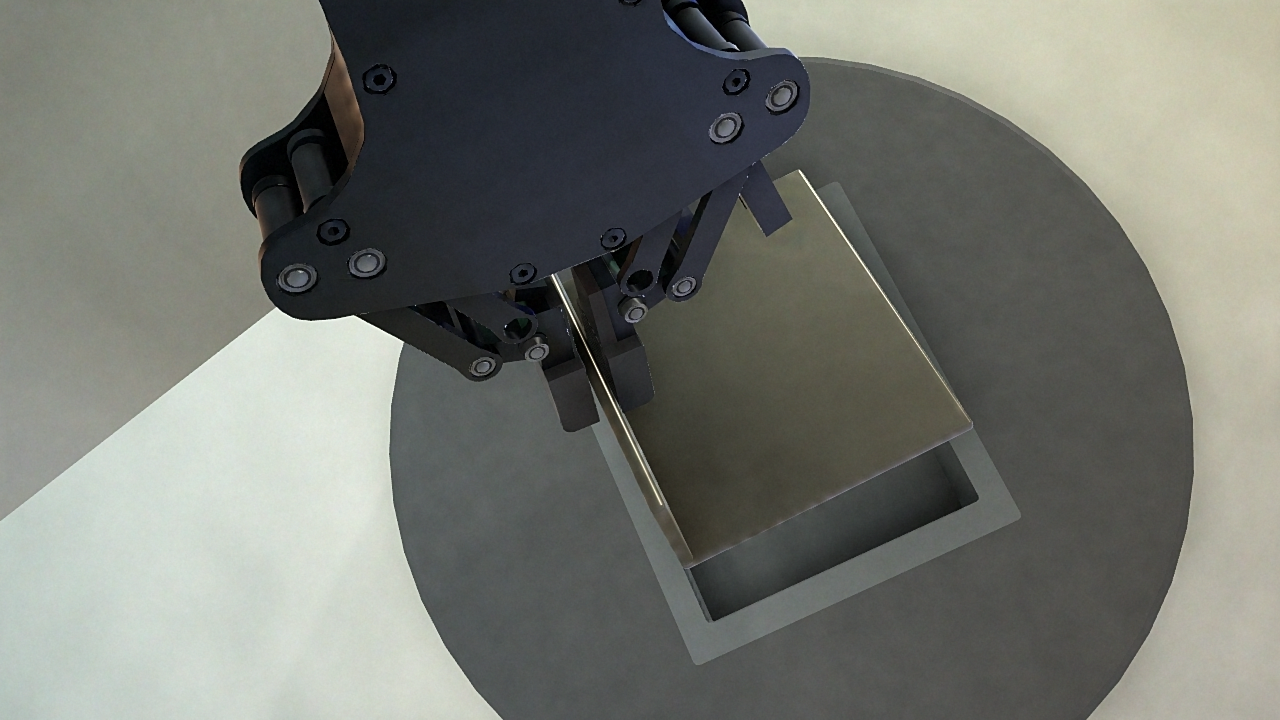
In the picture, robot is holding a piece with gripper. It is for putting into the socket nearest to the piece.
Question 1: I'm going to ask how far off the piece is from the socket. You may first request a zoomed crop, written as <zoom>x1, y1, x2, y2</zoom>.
<zoom>420, 10, 1130, 720</zoom>
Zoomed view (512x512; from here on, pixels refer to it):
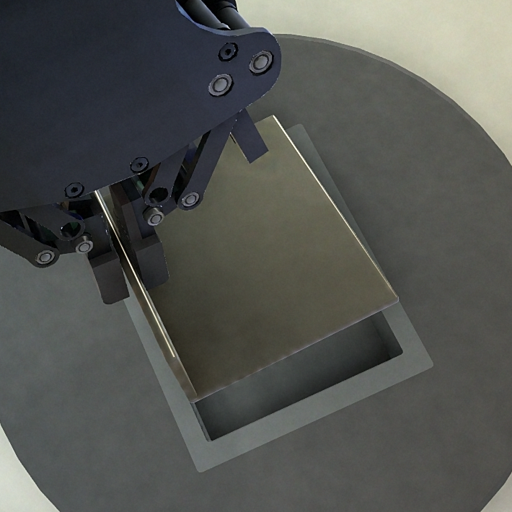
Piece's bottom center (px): (236, 249)
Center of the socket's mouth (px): (252, 289)
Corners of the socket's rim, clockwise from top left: (114, 231), (293, 148), (404, 353), (207, 443)
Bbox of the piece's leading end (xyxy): [96, 118, 399, 405]
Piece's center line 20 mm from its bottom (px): (229, 220)
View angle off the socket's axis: 11°
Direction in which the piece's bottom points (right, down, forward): [0.19, 0.44, 0.88]
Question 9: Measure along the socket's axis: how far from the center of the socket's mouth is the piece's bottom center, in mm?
Can't tell exactly from nearly end-on: about 20 to 48 mm. A look from the side would help.
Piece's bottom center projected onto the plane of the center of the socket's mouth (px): (238, 268)
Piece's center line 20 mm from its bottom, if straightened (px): (234, 233)
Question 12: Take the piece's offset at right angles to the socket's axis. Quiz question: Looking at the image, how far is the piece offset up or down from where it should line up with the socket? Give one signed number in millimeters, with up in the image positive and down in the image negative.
+7.9 mm
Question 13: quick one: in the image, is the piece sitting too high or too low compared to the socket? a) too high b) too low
a
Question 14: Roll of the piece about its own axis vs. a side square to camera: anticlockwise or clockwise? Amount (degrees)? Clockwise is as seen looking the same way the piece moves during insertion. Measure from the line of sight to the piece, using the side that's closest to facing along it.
16° anticlockwise
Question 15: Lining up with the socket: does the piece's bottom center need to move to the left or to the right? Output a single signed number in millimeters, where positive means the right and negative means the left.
4.7
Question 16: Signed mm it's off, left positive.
4.7 mm
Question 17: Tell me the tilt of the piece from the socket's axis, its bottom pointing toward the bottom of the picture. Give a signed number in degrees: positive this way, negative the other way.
12
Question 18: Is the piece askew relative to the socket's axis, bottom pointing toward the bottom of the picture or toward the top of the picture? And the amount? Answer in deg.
12° down
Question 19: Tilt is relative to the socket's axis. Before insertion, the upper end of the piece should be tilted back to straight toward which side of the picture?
Right
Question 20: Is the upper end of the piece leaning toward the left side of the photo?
Yes
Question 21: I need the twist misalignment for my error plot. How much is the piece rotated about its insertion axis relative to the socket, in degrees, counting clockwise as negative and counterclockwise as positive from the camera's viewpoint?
2°
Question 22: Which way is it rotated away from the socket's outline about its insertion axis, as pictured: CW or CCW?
CCW
